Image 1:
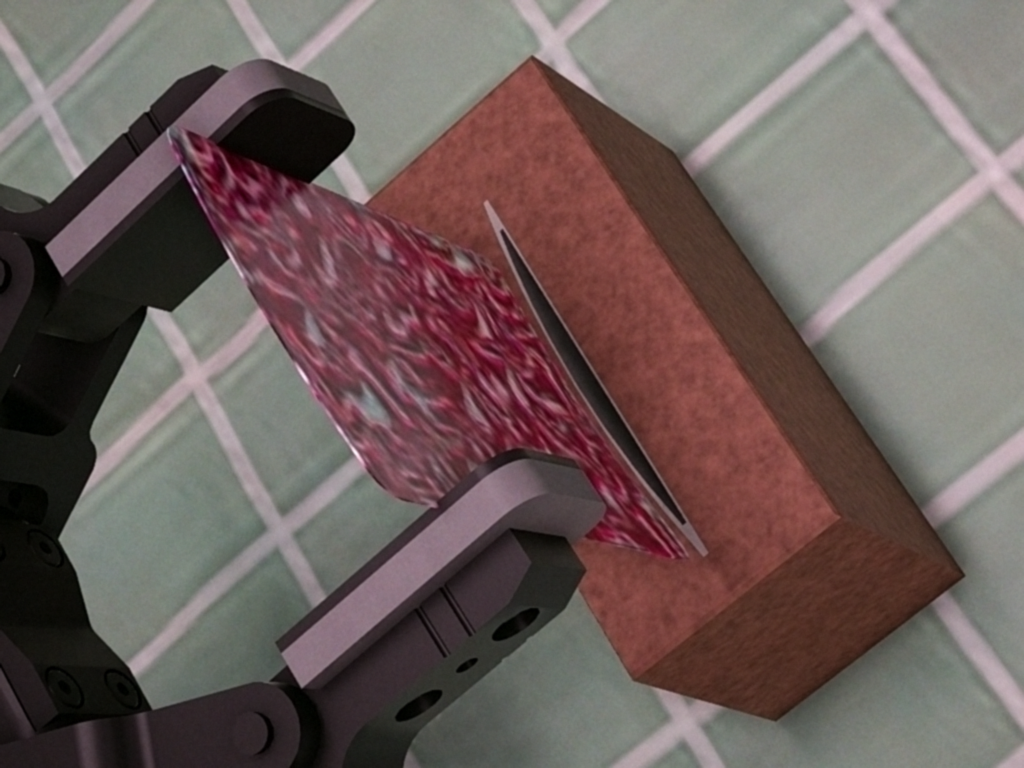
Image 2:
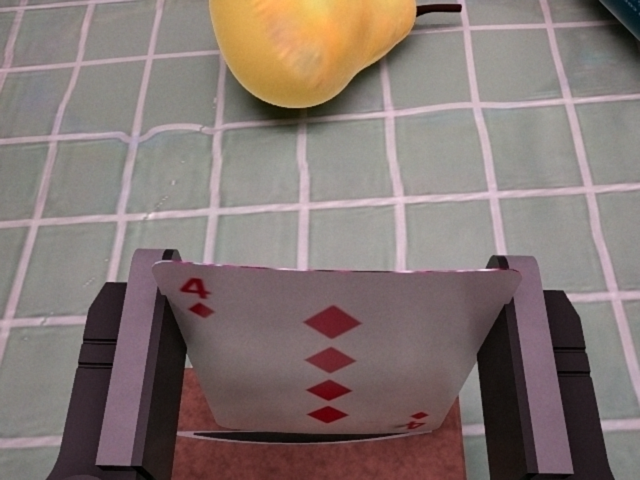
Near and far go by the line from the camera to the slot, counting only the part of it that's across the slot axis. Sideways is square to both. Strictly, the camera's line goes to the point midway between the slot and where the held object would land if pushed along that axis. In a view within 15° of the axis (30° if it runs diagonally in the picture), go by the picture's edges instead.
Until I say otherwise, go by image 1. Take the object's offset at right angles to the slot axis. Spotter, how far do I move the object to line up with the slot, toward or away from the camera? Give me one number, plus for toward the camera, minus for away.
-7.1 mm
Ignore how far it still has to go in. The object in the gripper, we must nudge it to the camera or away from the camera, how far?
Away from the camera, 7.1 mm.
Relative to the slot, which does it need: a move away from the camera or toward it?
away
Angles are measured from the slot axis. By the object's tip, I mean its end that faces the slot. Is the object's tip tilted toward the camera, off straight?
No.
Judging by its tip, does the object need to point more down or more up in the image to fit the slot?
down
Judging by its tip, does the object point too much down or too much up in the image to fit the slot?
up
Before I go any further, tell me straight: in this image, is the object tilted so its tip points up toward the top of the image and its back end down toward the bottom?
Yes
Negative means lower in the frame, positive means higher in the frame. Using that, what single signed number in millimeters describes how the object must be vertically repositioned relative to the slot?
+4.1 mm
